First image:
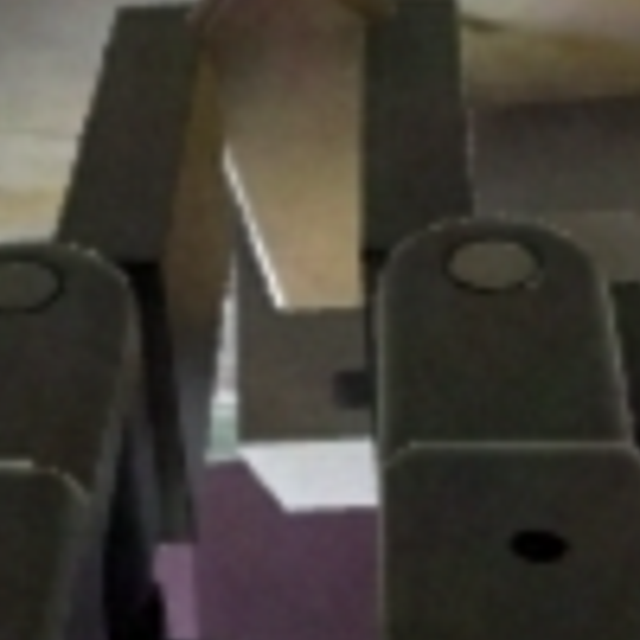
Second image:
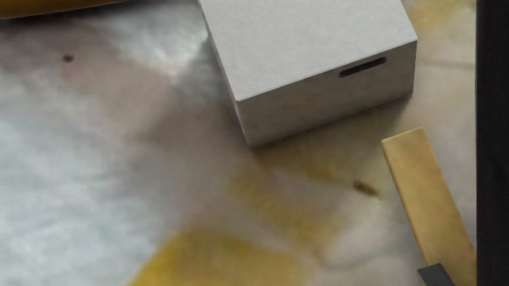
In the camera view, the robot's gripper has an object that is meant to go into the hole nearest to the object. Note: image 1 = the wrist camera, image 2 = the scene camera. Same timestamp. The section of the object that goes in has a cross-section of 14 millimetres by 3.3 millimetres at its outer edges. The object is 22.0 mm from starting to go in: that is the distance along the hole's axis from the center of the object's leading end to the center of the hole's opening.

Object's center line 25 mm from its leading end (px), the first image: x=327, y=198
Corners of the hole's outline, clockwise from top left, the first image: x=330, y=370, x=477, y=361, x=480, y=400, x=331, y=410
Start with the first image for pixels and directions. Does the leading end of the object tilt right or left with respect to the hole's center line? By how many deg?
Left, 1°
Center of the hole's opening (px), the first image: x=404, y=386
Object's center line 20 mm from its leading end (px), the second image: x=425, y=196
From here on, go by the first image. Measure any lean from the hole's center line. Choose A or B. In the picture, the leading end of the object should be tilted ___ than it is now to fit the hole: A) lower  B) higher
B
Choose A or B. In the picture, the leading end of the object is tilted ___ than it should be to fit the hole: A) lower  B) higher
A
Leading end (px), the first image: x=350, y=293
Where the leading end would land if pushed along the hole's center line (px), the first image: x=369, y=342
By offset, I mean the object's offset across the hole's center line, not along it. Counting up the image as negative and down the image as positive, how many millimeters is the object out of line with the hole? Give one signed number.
-4.6 mm
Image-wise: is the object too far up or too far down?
Too far up
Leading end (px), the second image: x=400, y=133
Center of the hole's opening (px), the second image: x=362, y=67
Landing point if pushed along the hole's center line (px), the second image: x=373, y=71
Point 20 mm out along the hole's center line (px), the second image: x=387, y=124
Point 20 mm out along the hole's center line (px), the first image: x=390, y=345
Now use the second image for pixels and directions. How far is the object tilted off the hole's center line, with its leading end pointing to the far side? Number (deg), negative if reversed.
-5
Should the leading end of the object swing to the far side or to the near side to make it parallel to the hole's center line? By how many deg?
Far side, 5°
